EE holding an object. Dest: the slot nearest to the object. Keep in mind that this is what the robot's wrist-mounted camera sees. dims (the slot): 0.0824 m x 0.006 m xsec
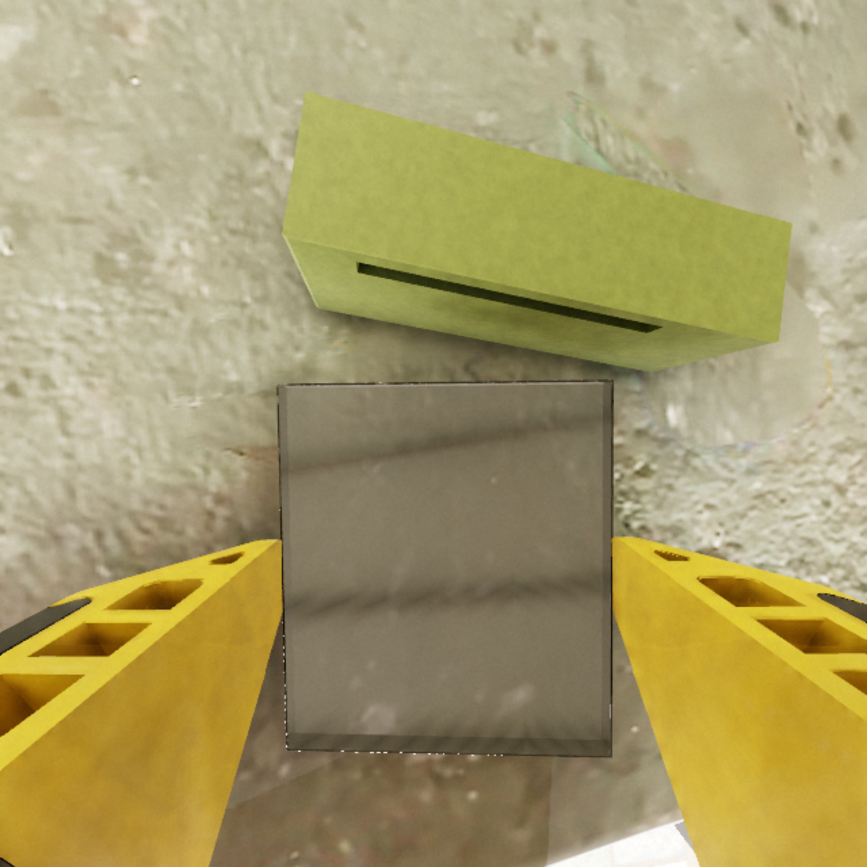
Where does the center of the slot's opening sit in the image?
[514, 300]
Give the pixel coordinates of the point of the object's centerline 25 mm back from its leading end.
[445, 483]
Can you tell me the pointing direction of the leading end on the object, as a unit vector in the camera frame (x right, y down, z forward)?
[-0.01, -1.00, -0.03]
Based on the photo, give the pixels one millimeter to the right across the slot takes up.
3.9
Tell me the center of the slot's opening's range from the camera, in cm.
10.6 cm
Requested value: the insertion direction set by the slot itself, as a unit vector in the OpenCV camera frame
[0.14, -0.99, 0.03]
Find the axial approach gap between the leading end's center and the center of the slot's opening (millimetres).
25.0
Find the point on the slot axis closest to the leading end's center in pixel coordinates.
[501, 394]
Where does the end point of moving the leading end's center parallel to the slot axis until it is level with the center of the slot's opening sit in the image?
[458, 284]
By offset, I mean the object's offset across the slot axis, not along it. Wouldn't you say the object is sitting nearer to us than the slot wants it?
Yes
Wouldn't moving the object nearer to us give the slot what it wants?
No
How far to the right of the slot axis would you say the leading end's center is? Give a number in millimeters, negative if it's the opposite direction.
-14.9
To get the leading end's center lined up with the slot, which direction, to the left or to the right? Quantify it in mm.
14.9 mm right
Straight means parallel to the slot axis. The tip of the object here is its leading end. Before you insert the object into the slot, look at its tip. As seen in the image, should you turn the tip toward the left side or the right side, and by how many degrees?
The right side, 9 degrees
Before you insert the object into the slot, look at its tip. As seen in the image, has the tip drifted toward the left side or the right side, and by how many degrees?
The left side, 9 degrees
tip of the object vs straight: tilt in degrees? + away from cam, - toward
-4°
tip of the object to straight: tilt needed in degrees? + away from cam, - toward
+4°
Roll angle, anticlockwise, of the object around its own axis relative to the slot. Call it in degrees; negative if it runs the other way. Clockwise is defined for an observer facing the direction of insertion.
9
